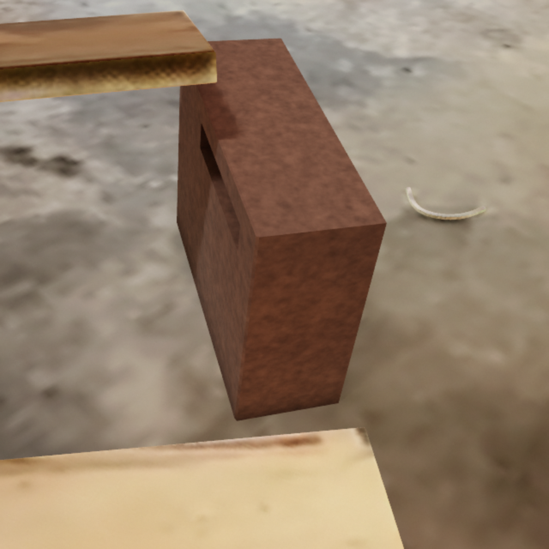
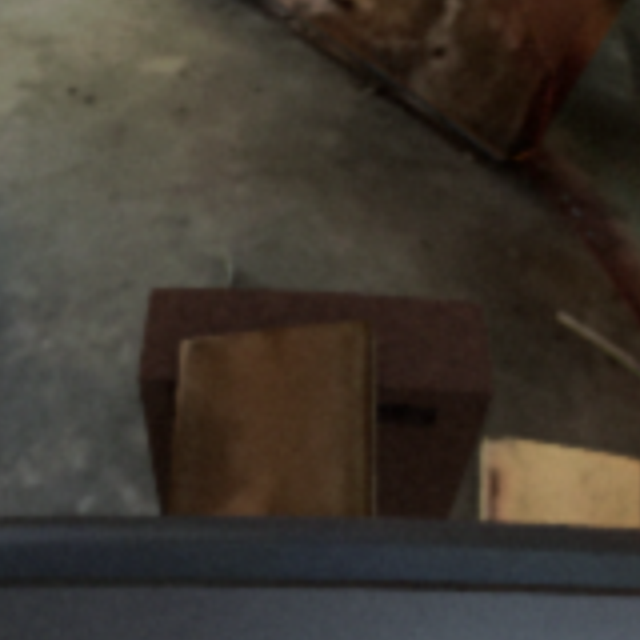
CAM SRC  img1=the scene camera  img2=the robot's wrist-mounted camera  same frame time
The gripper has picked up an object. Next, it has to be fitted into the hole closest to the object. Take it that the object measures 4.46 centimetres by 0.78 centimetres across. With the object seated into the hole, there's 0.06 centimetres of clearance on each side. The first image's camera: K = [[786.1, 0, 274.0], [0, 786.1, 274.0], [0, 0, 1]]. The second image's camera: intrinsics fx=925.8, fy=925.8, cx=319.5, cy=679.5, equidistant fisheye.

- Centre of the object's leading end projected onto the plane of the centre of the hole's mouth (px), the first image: (207,43)
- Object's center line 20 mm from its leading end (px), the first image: (124,49)
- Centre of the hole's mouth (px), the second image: (350,412)
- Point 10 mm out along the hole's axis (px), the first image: (182,186)
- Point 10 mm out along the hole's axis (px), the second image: (351,443)
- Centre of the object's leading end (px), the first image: (201,43)
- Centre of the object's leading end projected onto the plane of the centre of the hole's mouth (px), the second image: (277,332)
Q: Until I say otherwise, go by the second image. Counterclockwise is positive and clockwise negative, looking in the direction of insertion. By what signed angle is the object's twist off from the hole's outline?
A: +14°
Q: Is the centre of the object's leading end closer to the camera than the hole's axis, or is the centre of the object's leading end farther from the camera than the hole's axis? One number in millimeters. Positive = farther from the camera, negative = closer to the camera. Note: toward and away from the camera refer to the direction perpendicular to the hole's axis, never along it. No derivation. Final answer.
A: -32
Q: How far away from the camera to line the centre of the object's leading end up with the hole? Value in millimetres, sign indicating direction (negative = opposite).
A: +32
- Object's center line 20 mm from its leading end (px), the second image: (274,405)
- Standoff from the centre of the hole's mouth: 2 mm
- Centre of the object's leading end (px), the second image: (277,337)
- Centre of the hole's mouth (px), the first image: (218,183)
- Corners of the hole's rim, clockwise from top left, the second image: (263,398), (439,407), (433,427), (263,419)
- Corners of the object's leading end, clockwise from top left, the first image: (184,9), (220,50), (221,82), (186,37)
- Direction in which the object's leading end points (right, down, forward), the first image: [0.96, -0.15, 0.24]
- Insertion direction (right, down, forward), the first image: [0.96, -0.12, 0.27]
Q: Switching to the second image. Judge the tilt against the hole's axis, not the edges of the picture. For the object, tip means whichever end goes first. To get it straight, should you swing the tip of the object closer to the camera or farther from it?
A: farther
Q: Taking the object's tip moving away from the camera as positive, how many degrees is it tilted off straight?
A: -2°
